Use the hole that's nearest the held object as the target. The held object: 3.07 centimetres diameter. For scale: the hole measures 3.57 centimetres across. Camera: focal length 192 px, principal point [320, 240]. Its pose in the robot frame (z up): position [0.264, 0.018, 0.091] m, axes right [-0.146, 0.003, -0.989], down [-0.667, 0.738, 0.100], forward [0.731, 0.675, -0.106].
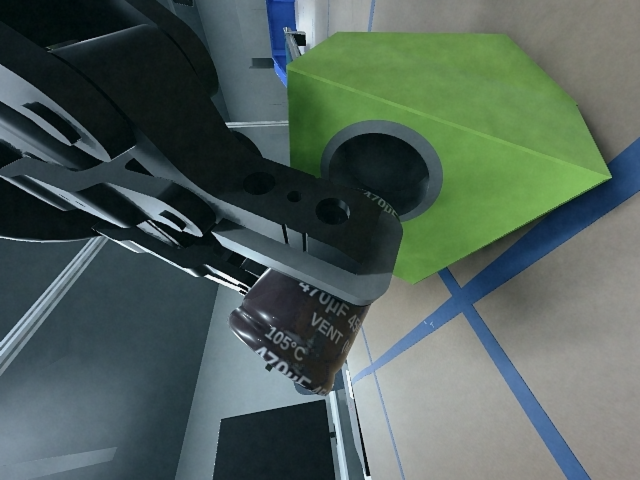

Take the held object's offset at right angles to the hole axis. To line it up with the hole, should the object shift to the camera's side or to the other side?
the camera's side
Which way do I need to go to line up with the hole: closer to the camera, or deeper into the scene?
Closer to the camera.
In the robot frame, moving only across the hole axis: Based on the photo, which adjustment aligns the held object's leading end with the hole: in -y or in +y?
-y
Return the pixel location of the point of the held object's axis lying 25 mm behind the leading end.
[326, 275]
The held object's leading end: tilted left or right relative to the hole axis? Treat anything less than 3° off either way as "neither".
Right
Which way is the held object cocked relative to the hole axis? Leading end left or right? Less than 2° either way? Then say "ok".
Right
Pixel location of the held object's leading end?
[361, 220]
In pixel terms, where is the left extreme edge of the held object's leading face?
[325, 201]
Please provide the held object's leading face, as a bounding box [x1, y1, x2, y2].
[325, 185, 403, 248]
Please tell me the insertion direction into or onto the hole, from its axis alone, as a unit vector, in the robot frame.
[0.80, -0.24, -0.55]
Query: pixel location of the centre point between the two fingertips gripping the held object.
[347, 279]
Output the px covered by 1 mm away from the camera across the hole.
2.2
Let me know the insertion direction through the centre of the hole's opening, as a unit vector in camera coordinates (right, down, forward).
[0.42, -0.77, 0.48]
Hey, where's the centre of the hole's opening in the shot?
[373, 183]
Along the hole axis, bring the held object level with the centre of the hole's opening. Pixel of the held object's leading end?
[370, 199]
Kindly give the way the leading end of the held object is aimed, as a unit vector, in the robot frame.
[0.73, -0.23, -0.64]
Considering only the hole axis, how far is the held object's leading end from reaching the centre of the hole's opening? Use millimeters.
11.9 mm
